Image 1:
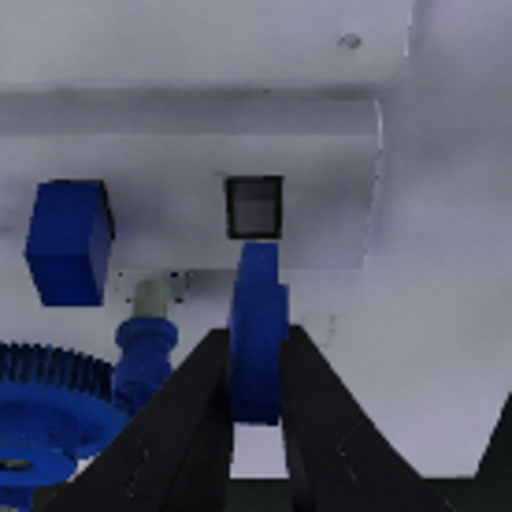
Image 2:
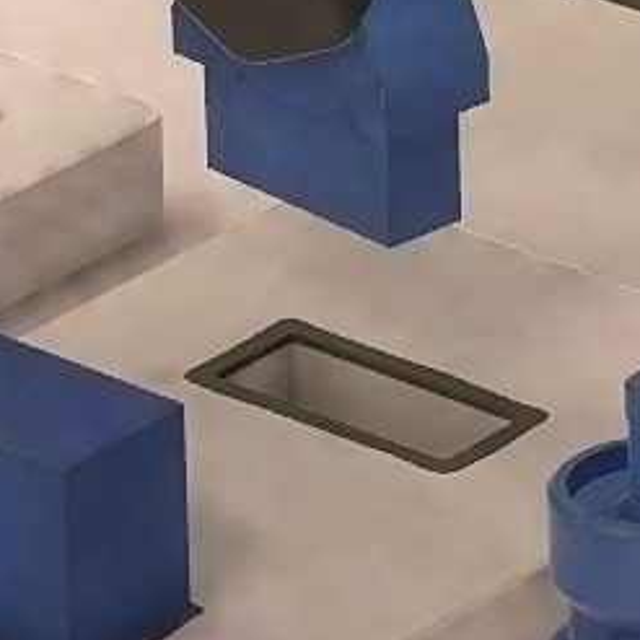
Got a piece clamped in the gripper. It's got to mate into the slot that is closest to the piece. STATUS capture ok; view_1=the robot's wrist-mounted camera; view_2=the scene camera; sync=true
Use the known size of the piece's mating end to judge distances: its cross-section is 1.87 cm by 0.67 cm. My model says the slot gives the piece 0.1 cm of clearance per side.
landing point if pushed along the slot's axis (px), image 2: (337, 383)
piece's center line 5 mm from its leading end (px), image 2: (331, 126)
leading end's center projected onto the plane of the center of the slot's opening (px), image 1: (255, 202)
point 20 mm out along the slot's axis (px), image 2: (363, 129)
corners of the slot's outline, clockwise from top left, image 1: (232, 181), (275, 181), (274, 236), (235, 236)
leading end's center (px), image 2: (333, 194)
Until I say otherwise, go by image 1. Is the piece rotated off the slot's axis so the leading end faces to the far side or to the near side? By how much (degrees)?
1° to the far side
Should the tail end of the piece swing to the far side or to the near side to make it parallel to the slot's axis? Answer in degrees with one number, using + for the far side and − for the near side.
1
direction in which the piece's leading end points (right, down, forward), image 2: [0.02, 0.90, 0.43]
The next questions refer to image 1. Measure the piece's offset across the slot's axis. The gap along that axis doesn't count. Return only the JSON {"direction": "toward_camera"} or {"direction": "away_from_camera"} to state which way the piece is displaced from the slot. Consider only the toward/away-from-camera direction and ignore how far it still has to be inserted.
{"direction": "toward_camera"}
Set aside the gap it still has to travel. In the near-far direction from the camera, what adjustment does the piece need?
Move it farther from the camera.
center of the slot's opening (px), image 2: (367, 395)
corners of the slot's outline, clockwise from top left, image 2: (211, 375), (292, 331), (525, 416), (444, 461)
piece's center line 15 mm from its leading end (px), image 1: (254, 346)
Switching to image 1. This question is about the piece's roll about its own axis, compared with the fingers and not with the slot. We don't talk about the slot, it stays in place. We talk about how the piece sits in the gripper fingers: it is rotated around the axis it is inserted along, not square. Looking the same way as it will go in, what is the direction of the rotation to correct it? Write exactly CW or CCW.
CCW
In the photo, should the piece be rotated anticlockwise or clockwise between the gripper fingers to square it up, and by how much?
It should be rotated 11° anticlockwise between the fingers.
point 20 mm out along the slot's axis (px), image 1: (254, 304)
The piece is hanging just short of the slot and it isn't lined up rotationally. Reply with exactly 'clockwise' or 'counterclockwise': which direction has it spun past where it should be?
clockwise
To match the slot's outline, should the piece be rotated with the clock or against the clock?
against
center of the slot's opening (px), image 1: (254, 209)
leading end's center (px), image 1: (254, 268)
